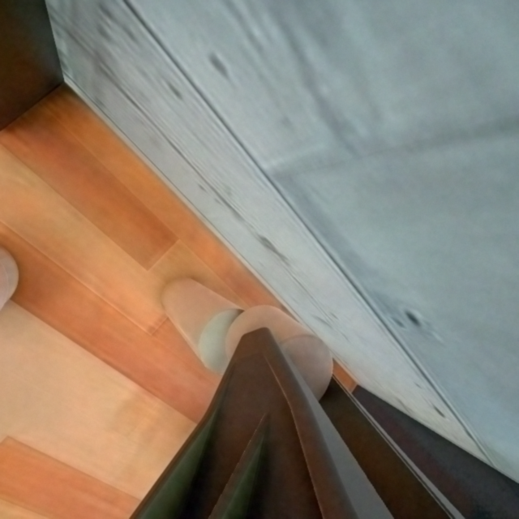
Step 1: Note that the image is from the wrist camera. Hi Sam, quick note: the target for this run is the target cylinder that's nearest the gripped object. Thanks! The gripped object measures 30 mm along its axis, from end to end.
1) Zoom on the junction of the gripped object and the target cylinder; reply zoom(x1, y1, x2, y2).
zoom(150, 230, 320, 400)
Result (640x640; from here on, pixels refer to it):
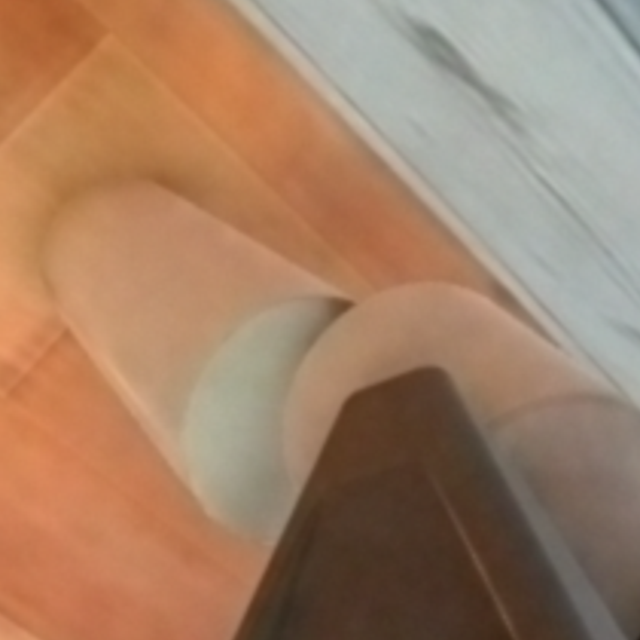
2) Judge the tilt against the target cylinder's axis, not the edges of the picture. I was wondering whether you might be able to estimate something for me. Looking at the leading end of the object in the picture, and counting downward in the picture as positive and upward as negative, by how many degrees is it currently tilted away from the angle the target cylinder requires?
-5°
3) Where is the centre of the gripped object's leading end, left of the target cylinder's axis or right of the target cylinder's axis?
right
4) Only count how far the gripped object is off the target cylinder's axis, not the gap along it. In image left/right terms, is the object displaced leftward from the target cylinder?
No
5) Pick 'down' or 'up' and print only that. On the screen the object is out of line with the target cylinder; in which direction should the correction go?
down
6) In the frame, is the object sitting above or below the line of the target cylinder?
Above
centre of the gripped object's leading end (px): (412, 412)
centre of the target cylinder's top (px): (306, 421)
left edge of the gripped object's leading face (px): (281, 432)
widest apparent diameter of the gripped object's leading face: 276 px
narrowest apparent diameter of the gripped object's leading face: 227 px
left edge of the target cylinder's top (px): (180, 444)
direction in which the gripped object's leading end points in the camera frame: [-0.39, -0.18, 0.90]
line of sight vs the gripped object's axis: 34°
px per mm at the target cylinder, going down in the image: 8.4
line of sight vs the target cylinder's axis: 30°
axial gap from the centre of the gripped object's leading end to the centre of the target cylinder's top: 15.1 mm
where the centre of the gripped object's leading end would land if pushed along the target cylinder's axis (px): (353, 370)
